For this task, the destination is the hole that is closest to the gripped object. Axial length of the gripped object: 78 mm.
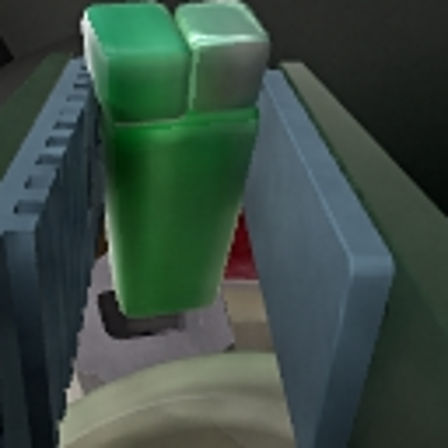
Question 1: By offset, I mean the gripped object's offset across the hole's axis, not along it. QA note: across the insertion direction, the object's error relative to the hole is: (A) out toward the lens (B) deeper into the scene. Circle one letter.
A

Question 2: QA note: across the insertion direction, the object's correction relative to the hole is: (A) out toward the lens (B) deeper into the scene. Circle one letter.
B

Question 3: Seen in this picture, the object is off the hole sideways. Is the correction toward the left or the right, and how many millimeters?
Toward the left, 3.5 mm

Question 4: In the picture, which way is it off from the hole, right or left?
right

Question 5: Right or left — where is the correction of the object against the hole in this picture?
Left
